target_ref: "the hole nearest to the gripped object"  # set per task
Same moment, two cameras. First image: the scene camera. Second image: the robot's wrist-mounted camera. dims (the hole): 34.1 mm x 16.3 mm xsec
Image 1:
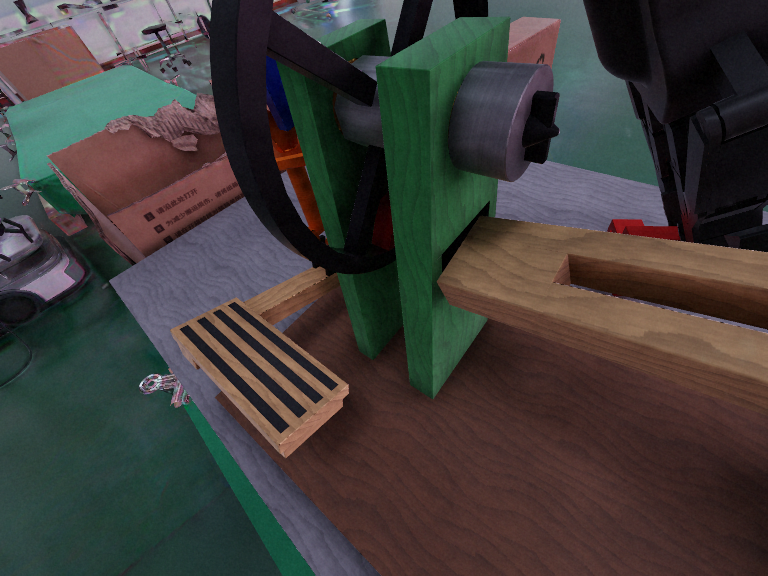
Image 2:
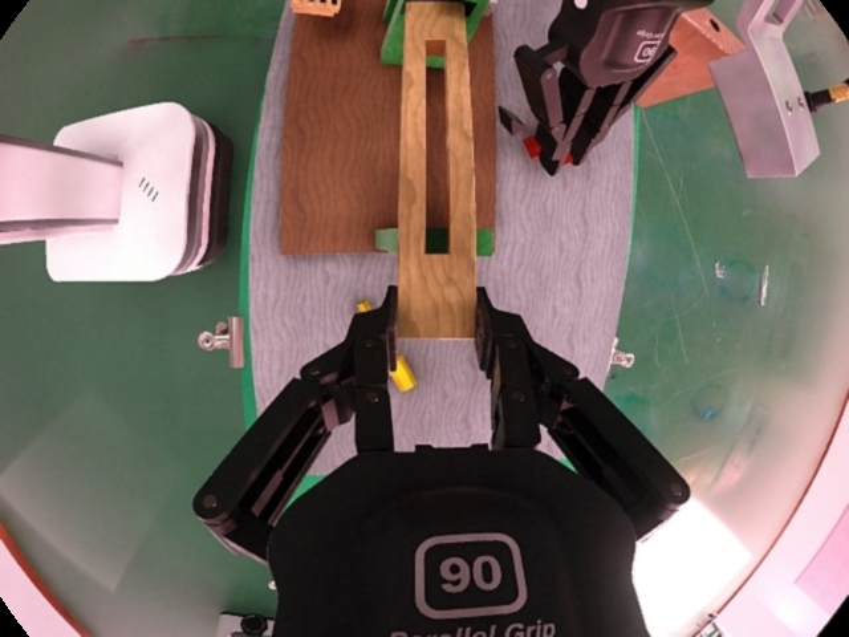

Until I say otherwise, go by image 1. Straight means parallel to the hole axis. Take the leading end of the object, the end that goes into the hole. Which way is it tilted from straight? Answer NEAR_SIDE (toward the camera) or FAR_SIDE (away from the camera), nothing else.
FAR_SIDE
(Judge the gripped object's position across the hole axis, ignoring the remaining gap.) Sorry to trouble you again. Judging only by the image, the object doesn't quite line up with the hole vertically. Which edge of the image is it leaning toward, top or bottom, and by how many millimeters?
Bottom, 6 mm
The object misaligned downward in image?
Yes
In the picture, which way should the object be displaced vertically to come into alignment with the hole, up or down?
Up
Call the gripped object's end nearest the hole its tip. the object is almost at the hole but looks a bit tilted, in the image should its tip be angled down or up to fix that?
its tip should be angled up.
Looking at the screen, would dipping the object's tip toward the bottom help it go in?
No
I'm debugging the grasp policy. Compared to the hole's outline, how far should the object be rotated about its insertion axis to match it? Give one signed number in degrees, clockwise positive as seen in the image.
12°
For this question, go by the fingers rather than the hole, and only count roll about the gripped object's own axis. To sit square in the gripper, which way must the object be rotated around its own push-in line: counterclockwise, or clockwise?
It must be rotated clockwise, by 2 degrees.
